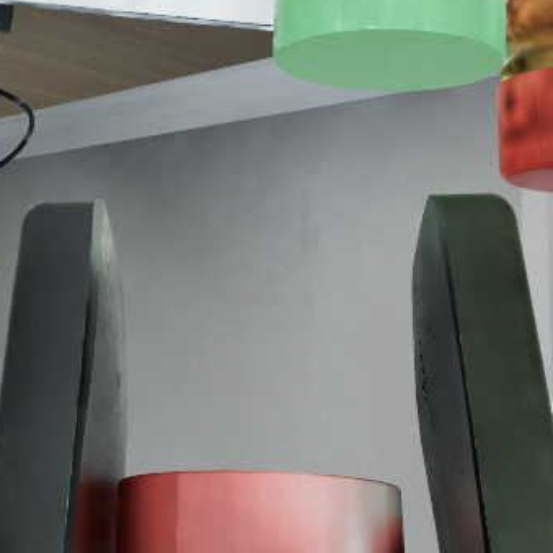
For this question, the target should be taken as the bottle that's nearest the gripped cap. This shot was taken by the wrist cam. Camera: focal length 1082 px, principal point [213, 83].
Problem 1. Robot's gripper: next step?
Tilt the gripped cap's back end 2° left and 11° away from the camera, pivoting on its leading end. Move the gripped cap 10.6 mm right and 2.0 mm towards the camera. Then guide it straight on.
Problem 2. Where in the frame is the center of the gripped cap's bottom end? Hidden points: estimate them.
[258, 486]
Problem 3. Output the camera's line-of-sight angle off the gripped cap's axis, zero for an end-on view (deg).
85°
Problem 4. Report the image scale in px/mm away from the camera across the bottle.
3.0
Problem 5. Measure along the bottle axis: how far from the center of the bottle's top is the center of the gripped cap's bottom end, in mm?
37.7 mm
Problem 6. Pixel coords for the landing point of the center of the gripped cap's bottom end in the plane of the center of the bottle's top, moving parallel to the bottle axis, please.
[273, 67]
